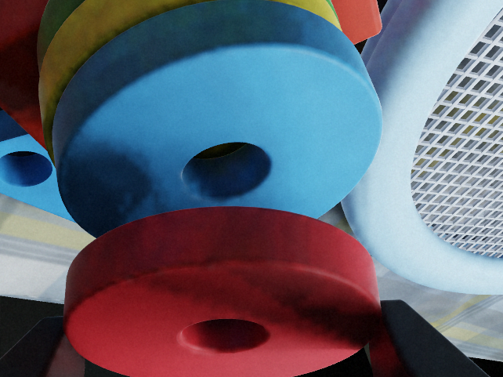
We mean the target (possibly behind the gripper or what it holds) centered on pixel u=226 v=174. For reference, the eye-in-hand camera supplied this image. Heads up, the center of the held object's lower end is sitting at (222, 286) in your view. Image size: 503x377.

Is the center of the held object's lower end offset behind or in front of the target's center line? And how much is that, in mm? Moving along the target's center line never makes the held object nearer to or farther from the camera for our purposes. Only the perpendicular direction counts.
behind, 13.2 mm
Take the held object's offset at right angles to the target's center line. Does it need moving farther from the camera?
No.
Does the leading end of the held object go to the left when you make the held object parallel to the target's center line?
yes
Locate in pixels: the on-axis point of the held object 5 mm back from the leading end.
(223, 318)
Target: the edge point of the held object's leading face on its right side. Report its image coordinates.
(374, 273)
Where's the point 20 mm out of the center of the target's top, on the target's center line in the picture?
(261, 304)
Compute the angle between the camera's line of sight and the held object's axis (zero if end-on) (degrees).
63.8 degrees
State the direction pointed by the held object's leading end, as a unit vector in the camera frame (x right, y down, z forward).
[-0.04, -0.89, 0.45]
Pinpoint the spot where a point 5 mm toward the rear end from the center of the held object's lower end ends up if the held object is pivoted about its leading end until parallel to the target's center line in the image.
(229, 317)
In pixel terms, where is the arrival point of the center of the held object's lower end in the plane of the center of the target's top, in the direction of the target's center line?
(208, 232)
